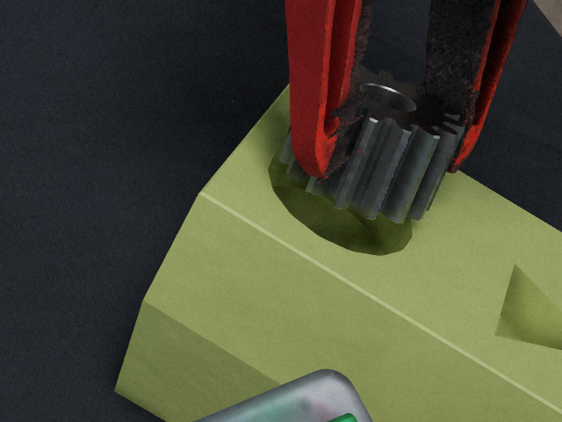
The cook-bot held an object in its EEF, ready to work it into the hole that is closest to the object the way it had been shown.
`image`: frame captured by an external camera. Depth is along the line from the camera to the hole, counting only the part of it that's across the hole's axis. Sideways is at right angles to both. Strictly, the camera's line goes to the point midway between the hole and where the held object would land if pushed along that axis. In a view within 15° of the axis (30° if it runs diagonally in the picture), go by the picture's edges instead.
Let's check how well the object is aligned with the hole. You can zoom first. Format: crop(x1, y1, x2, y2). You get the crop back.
crop(180, 70, 470, 360)
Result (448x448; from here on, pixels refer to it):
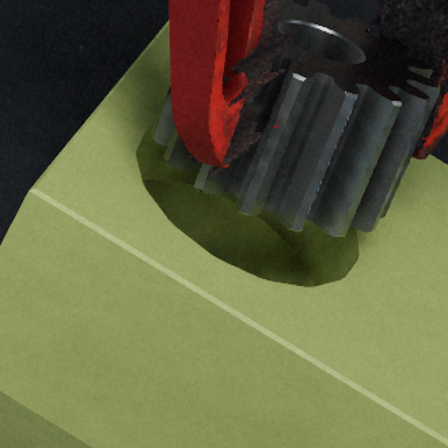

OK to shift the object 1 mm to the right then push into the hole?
Not yet. That move goes the wrong way. Tilt the object's rear end 9 degrees to the right and 8 degrees nearer to the camera, pivoting on its leading end. Move the object 1 mm to the left. Then guide it straight in.
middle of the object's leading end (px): (268, 172)
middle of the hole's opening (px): (249, 198)
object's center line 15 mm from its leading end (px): (299, 95)
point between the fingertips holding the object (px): (299, 127)
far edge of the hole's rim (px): (281, 146)
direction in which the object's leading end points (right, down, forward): [-0.32, 0.85, 0.41]
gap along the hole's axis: 7 mm
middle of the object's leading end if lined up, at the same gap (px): (266, 170)
